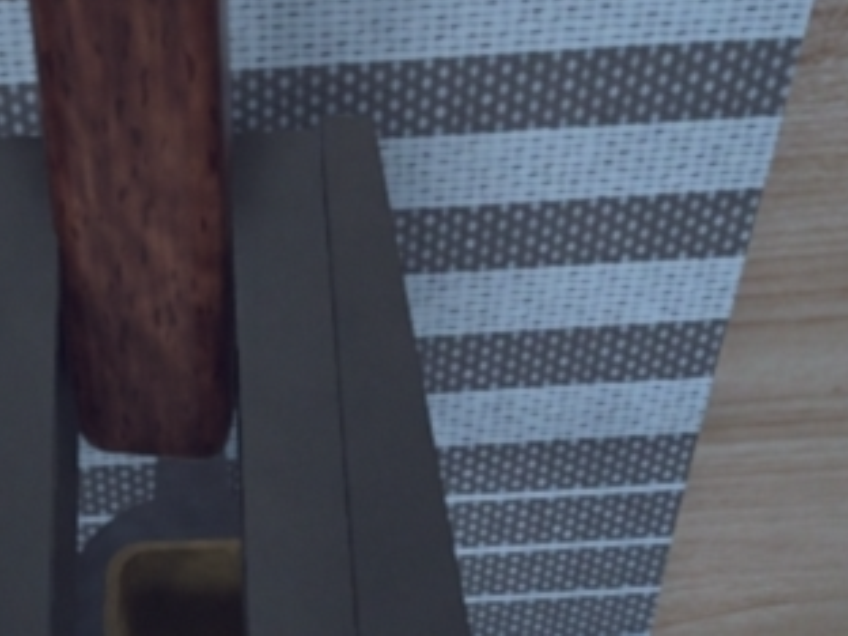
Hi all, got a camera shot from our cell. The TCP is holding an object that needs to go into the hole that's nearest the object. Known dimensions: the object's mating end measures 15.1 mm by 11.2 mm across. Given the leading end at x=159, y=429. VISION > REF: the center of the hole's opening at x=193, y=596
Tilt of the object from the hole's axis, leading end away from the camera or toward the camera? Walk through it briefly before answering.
Leading end at x=159, y=429
30 mm back along its center line: x=143, y=192
If it were straight, that would be at x=139, y=182
The difference has a component of 9.2 px toward the camera
At about 7.16 px/mm, that's 9.2 / 7.16 = 1.3 mm
Its rear end leans asin(1.3 / 30) = 2° that way, so its leading end points away from the camera
=> Away
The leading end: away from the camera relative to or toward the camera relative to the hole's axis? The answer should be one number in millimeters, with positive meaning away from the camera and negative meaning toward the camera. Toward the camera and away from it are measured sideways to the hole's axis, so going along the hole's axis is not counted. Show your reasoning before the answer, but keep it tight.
Leading end at x=159, y=429, hole at x=193, y=596
Gap along the axis ≈ 26.1 mm
Pushed straight in, it lands at x=172, y=596
Its miss has a component of 2.0 px away from the camera
Scale that way ≈ 7.98 px/mm
Offset = 2.0 / 7.98 = 0.3 mm
=> 0.3
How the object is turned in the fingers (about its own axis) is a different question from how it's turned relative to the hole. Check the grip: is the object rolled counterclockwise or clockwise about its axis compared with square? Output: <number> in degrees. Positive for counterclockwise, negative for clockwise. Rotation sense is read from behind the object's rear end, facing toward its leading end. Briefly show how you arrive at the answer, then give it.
Across its leading end, its midline runs from x=90, y=423 to x=229, y=435
Square in the fingers, that would run from x=89, y=431 to x=229, y=427
So it's rolled about 8° clockwise
=> -8
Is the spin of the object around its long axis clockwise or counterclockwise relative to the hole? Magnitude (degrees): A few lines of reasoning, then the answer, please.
Across its leading end, its midline runs from x=90, y=423 to x=229, y=435
Matched to the hole, that would run from x=89, y=431 to x=229, y=427
So it's rolled about 8° clockwise
=> Clockwise, 8°
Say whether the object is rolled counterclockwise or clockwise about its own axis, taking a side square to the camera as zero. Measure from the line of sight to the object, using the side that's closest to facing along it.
Clockwise
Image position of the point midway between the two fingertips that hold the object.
x=151, y=203
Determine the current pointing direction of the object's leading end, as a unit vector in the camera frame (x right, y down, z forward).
[0.04, 0.81, 0.59]
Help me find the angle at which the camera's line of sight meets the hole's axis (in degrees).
36°
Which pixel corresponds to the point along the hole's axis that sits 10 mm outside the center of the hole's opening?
x=188, y=536
